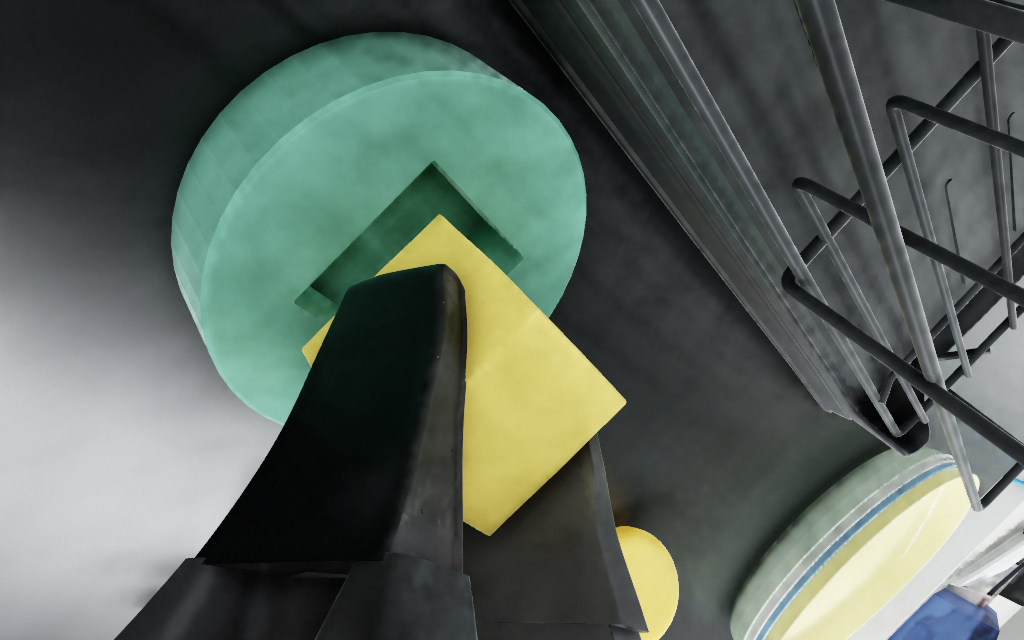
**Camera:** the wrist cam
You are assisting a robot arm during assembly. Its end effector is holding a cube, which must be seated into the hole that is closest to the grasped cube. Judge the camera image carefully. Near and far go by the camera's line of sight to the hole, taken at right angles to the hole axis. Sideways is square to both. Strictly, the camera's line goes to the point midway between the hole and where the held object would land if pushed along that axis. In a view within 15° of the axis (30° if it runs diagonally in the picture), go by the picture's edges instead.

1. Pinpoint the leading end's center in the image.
(423, 325)
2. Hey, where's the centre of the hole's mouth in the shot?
(419, 278)
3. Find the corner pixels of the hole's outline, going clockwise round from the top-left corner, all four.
(433, 158), (525, 257), (407, 376), (292, 302)
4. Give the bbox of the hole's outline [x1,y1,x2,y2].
[292, 158, 525, 376]
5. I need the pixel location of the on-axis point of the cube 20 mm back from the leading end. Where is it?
(472, 385)
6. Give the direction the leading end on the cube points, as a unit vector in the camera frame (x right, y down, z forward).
[-0.51, -0.52, 0.68]
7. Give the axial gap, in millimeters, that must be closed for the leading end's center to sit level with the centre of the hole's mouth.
7.5 mm
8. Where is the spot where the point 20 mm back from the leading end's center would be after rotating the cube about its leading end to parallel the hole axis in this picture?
(474, 389)
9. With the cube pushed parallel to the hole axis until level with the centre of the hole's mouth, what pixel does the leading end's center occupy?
(406, 304)
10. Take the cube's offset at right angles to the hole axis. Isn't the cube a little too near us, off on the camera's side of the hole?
No
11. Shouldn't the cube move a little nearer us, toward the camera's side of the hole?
Yes
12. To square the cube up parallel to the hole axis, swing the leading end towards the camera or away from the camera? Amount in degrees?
3° towards
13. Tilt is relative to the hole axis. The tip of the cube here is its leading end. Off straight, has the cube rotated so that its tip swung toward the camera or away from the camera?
Away from the camera
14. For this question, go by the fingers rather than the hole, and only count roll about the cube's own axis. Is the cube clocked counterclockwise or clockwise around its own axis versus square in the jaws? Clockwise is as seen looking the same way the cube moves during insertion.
Clockwise
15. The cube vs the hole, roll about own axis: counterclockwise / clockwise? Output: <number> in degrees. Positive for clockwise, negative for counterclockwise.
1
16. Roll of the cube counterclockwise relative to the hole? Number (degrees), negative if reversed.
-1
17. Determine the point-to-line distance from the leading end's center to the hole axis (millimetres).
6.2
